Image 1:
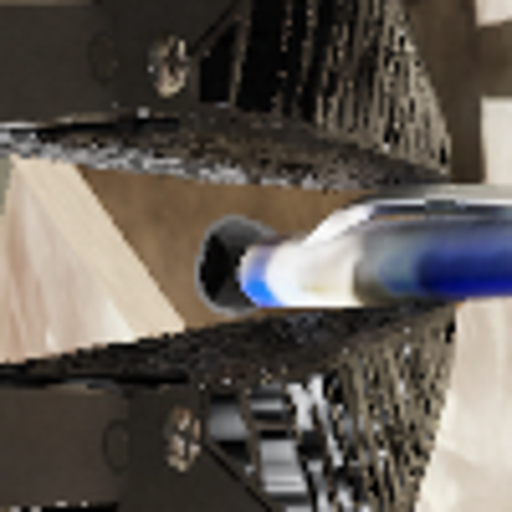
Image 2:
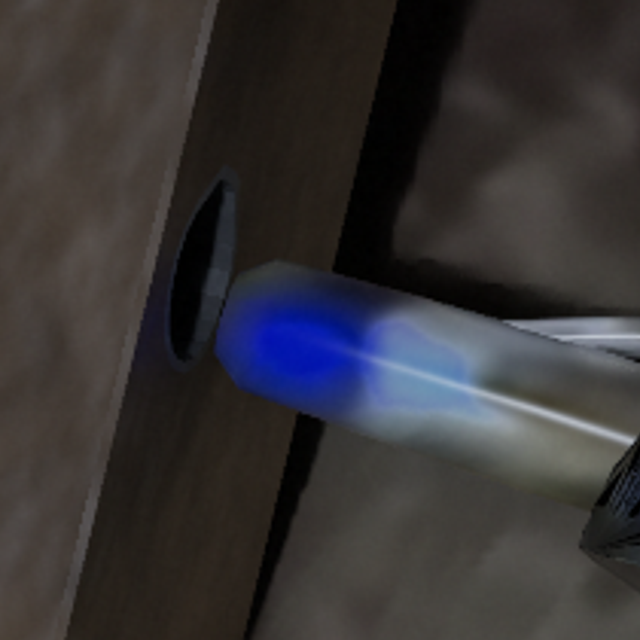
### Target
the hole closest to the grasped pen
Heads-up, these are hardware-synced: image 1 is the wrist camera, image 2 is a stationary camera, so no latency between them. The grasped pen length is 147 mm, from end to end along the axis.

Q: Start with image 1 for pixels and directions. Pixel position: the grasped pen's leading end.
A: (262, 270)

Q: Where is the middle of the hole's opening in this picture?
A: (240, 267)

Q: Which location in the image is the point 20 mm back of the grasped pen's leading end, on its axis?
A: (351, 265)

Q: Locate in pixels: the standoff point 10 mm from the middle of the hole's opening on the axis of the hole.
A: (271, 266)

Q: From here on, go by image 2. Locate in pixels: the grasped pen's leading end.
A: (227, 313)

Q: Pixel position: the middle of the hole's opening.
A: (201, 277)

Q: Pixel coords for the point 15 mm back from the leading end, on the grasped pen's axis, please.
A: (473, 393)

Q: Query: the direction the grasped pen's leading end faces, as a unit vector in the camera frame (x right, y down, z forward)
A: [-0.93, -0.31, 0.18]

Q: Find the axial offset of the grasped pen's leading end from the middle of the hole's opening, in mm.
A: 1.5

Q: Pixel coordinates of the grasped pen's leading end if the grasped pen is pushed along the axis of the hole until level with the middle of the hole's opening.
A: (202, 307)

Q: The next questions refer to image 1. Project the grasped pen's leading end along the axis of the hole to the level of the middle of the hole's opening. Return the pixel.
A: (257, 270)

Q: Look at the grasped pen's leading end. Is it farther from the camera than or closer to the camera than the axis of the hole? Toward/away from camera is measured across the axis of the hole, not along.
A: Farther

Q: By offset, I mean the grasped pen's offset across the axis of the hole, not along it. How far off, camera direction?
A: 2.3 mm too far from the camera.

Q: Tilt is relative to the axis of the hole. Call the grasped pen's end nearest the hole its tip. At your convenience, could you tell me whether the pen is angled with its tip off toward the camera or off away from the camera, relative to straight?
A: Toward

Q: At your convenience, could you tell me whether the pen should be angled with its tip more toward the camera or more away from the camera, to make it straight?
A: Away

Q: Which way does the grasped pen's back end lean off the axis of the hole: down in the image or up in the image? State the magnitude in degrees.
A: 1° up
